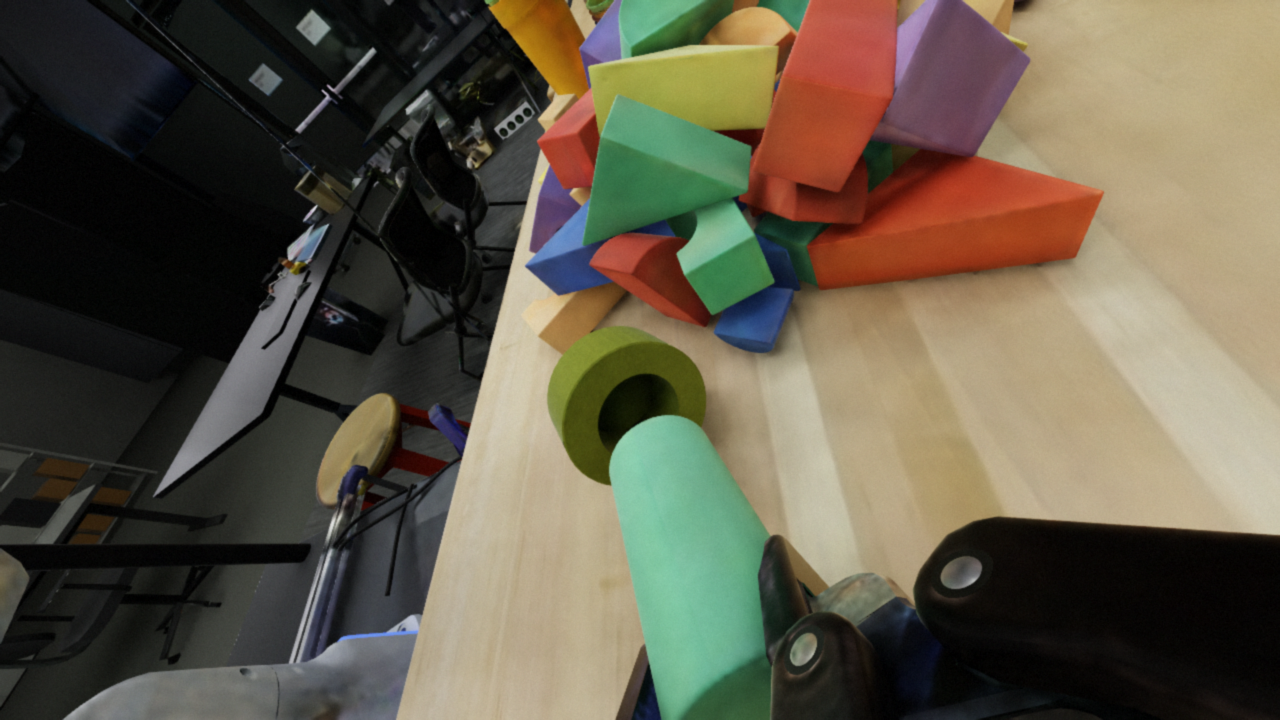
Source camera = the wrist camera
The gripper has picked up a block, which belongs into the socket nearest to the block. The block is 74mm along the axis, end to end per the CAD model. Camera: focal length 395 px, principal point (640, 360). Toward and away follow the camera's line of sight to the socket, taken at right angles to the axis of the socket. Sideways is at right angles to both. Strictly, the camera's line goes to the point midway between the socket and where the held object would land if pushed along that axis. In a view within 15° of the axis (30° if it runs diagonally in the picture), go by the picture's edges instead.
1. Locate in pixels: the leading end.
(659, 460)

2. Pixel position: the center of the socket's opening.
(640, 417)

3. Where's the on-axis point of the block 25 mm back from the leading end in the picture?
(682, 514)

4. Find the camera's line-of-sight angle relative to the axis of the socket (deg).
35

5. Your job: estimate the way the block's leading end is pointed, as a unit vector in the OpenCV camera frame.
[-0.21, -0.39, 0.90]

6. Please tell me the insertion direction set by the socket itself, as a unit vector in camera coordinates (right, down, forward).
[-0.40, -0.28, 0.87]

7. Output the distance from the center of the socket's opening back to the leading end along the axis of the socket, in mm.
36.7

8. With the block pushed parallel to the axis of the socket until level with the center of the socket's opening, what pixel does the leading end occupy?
(621, 417)

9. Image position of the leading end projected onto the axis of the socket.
(681, 460)

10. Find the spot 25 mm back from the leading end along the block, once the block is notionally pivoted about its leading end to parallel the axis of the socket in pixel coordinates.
(698, 504)

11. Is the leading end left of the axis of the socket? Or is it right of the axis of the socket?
left

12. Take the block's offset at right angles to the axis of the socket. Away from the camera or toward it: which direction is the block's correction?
Away from the camera.

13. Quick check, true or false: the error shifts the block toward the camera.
True

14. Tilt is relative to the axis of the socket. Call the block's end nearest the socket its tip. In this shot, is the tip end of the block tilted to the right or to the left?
It's tilted to the right.

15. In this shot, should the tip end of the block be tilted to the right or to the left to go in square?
It should be tilted to the left.
